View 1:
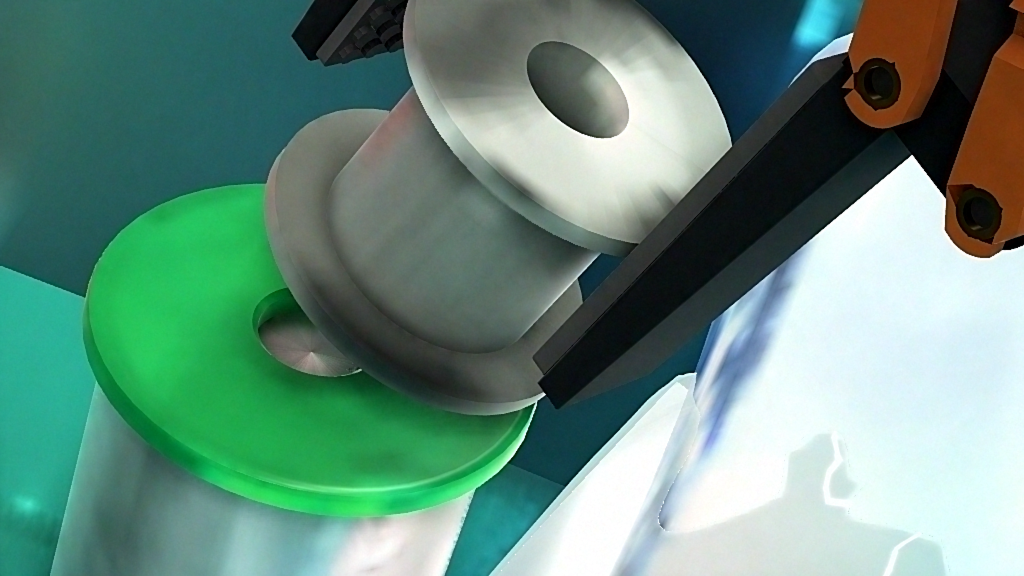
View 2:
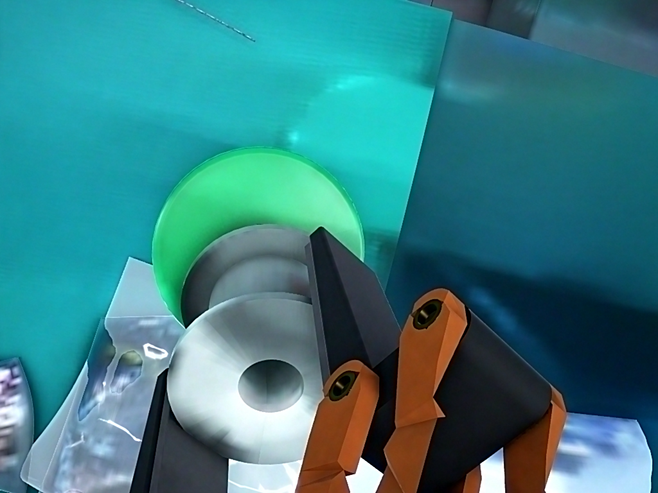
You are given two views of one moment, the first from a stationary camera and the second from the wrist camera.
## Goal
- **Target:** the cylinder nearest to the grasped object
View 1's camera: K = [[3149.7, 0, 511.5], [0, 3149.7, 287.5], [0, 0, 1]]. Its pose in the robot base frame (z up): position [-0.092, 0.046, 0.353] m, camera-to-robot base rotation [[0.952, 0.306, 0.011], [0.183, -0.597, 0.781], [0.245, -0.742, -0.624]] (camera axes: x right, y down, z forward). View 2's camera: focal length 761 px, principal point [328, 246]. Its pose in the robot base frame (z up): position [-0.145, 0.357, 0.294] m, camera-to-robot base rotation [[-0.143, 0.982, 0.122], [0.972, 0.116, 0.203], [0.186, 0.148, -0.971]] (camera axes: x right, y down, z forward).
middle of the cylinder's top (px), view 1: [317, 330]
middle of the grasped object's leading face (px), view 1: [421, 264]
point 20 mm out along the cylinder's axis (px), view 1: [347, 223]
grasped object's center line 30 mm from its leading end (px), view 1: [538, 134]
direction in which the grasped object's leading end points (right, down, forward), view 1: [-0.53, 0.57, 0.62]
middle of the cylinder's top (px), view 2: [261, 254]
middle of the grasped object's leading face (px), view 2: [269, 301]
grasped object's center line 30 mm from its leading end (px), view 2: [270, 363]
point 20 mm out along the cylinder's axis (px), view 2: [268, 265]
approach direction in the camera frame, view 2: [-0.19, -0.15, 0.97]
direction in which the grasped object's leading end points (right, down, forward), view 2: [-0.08, -0.45, 0.89]
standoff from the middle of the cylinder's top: 15.3 mm
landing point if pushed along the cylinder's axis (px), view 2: [263, 291]
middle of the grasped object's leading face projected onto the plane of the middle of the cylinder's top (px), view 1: [397, 345]
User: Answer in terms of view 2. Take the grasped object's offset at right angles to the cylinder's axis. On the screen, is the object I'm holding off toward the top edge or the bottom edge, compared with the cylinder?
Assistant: bottom
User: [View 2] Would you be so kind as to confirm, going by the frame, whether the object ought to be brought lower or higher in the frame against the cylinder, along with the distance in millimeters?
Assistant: Higher, 11.5 mm
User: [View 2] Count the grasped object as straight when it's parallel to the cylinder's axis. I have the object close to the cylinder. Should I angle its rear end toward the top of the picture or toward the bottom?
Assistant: Top
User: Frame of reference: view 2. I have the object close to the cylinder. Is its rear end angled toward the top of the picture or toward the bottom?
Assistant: Bottom
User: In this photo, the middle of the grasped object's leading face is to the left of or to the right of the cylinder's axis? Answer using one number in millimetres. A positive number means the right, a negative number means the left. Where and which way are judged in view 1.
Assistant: +11.3
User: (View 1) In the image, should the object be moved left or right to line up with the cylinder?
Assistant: Left
